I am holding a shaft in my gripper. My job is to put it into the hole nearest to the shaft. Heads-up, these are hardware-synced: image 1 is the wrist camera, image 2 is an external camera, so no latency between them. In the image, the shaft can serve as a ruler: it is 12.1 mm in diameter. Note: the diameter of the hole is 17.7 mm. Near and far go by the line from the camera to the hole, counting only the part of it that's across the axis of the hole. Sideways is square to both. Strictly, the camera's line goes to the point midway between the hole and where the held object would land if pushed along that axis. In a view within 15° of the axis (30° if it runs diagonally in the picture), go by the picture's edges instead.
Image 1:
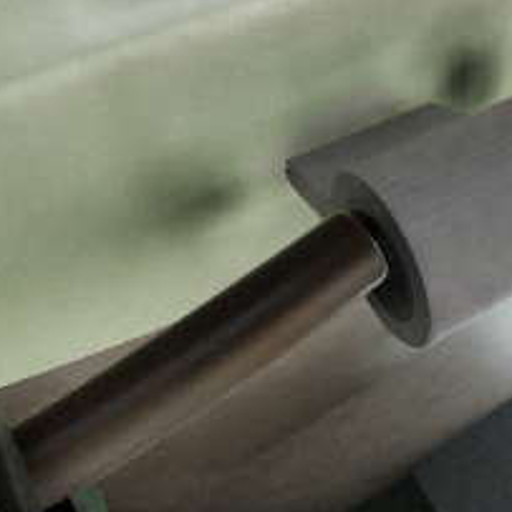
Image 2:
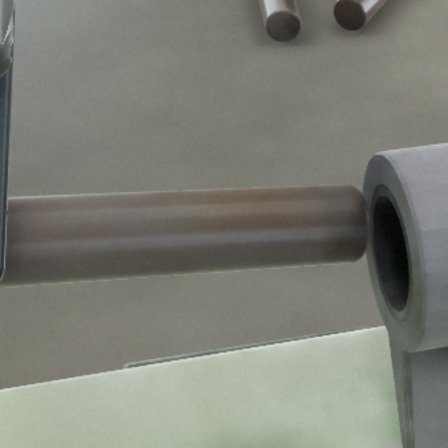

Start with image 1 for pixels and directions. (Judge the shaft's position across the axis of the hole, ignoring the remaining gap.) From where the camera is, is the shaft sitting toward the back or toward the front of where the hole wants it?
front
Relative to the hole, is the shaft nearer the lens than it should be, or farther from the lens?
Nearer
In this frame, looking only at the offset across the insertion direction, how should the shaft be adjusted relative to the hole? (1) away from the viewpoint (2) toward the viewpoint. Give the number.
1
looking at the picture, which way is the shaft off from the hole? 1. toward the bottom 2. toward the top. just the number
2
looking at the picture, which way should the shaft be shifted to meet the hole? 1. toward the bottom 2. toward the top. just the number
1
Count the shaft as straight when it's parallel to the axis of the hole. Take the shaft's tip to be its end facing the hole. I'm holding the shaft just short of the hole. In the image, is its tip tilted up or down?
Up
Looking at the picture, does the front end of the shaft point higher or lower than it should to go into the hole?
higher
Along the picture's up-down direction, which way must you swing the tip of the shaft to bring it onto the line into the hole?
Downward
